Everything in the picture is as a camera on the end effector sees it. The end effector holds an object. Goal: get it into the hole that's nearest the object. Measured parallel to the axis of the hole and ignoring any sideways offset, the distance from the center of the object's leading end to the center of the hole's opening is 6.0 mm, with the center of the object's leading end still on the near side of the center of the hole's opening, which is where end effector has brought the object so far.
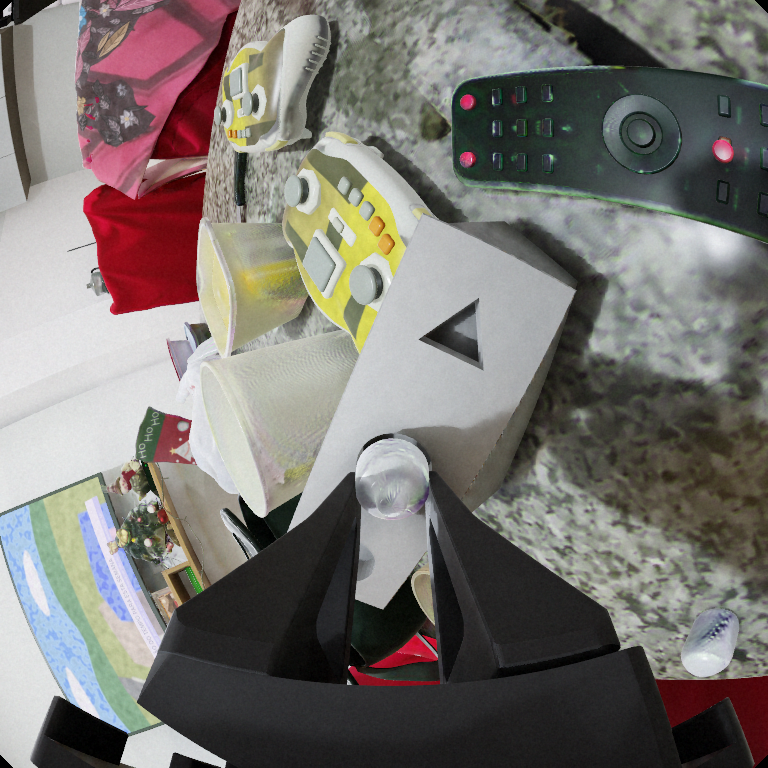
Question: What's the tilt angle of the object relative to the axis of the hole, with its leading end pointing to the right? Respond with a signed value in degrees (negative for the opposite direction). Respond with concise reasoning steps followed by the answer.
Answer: Leading end at (392, 469)
20 mm back along its center line: (391, 504)
If it were straight, that would be at (384, 504)
The difference has a component of 7.2 px to the right
At about 3.7 px/mm, that's 7.2 / 3.7 = 1.9 mm
Its back end leans asin(1.9 / 20) = 5° that way, so its leading end points to the left
So: -5

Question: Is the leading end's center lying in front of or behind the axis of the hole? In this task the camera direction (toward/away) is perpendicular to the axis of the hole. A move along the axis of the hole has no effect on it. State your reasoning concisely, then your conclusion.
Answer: Leading end at (392, 469), hole at (393, 468)
Gap along the axis ≈ 6.0 mm
Pushed straight in, it lands at (394, 461)
Its miss has a component of 7.1 px toward the viewer
Scale that way ≈ 2.61 px/mm
Offset = 7.1 / 2.61 = 2.7 mm
So: In front

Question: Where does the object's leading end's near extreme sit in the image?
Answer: (399, 437)

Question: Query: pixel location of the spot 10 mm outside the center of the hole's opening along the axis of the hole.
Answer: (390, 483)
